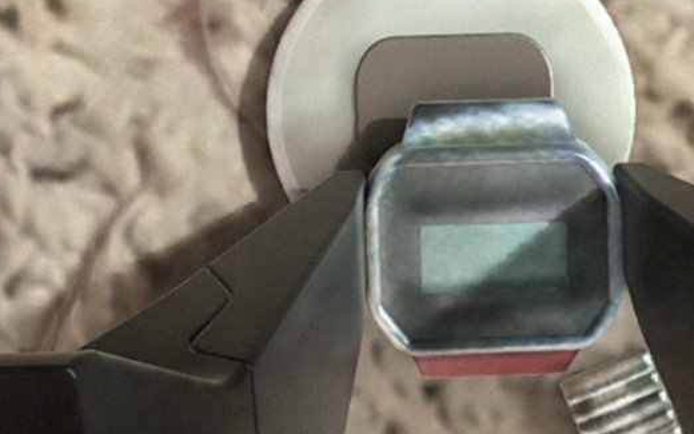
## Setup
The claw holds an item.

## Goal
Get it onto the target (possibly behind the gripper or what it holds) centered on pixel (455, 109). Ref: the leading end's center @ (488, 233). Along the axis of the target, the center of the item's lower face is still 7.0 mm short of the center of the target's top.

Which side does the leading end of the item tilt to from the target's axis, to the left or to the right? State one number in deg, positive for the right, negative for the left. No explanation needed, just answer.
-0.5
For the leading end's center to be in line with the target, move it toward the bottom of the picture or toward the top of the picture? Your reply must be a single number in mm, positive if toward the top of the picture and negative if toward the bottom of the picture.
16
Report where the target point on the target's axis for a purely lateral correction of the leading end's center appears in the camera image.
(457, 118)
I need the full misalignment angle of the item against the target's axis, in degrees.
0.6
